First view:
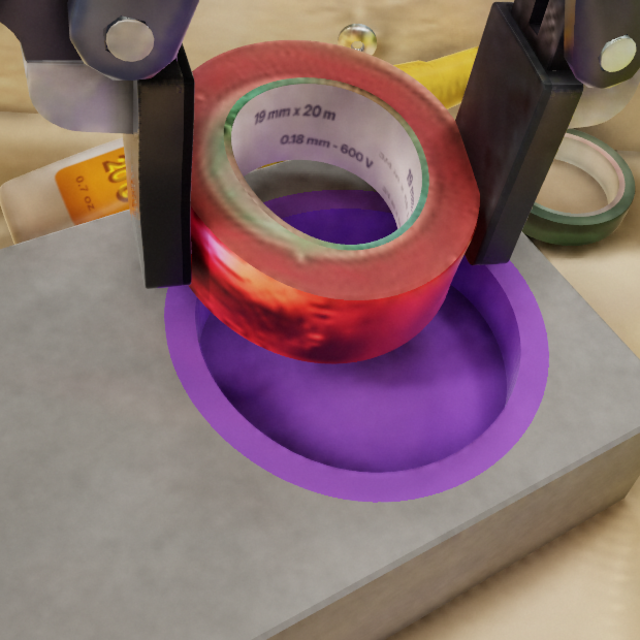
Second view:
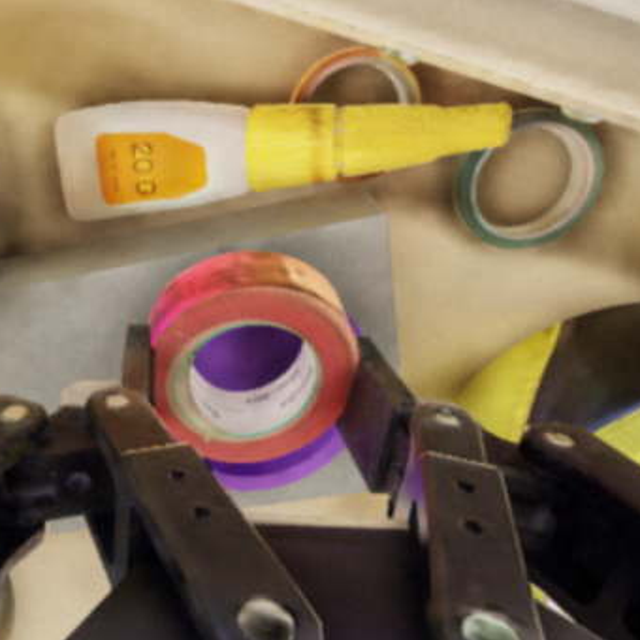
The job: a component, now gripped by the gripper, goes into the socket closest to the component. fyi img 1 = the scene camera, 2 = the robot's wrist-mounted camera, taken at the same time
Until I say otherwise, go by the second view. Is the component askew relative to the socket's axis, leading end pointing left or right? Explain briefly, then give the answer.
Leading end at (243, 342)
10 mm back along its center line: (247, 365)
If it were straight, that would be at (245, 359)
The difference has a component of 1.7 px right
At about 4.16 px/mm, that's 1.7 / 4.16 = 0.4 mm
Its rear end leans asin(0.4 / 10) = 2° that way, so its leading end points left
=> Left
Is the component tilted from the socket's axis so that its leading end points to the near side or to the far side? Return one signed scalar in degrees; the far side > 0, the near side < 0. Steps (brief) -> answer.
If it were straight, the component would be seen about 25° from end-on
It's seen about 35° from end-on
Its rear end leans 35 - 25 = 10° to the far side, so its leading end points to the near side
=> -10
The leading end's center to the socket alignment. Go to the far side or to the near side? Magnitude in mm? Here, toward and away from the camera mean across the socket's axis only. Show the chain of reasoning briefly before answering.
The second view: leading end at (243, 342), socket at (250, 392)
The first view: leading end at (313, 233), socket at (361, 326)
Let g be the gap along the axis, d the offset away from the second view's camera, and s the offset to the right in the second view
s ≈ -0.3 mm
In the second view it looks -13.0 mm out along the axis: 0.5 g + 0.87 d = -13.0
In the first view it looks 14.7 mm out along the axis: 0.64 g - 0.63 d + 0.43 s = 14.7
Solving: g = 5.4 mm, d = -18.0 mm
=> 18.0 mm to the far side
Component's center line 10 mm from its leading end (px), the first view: (323, 195)
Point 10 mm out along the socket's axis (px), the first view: (367, 286)
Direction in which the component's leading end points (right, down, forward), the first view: [-0.26, 0.46, 0.85]
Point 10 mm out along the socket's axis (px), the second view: (252, 411)
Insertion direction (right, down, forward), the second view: [0.07, -0.45, 0.89]
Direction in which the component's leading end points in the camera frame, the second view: [0.00, -0.58, 0.81]
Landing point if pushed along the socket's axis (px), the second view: (242, 333)
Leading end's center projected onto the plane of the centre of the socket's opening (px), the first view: (312, 254)
